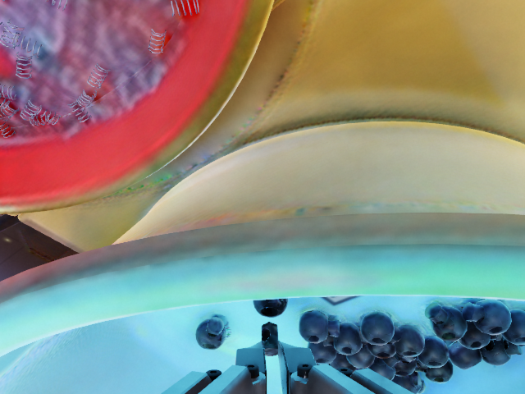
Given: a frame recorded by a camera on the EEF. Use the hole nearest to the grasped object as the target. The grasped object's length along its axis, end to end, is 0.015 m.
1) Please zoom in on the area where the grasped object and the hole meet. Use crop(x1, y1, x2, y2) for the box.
crop(220, 280, 320, 380)
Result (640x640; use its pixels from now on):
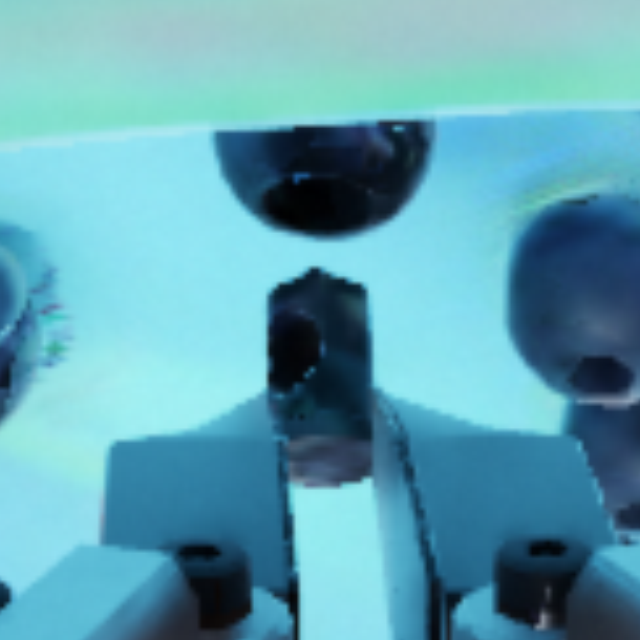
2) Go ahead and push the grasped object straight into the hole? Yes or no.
No. Tilt the grasped object's tail end 5° to the left, pivoting on its leading end. Shift the grasped object 5 mm toward the viewer. Then slide it straight in.
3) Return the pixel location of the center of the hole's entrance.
(319, 204)
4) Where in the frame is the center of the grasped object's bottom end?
(316, 274)
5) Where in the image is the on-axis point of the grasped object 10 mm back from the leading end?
(321, 394)
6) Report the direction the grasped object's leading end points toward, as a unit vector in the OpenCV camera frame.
[-0.02, -0.73, 0.68]
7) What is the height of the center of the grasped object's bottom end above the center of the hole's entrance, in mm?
3
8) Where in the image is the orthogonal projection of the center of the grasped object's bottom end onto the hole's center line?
(316, 242)
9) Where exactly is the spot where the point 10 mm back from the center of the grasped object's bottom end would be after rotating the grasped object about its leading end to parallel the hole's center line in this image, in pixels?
(308, 394)
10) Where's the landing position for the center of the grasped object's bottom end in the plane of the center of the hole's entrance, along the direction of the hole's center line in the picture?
(319, 237)
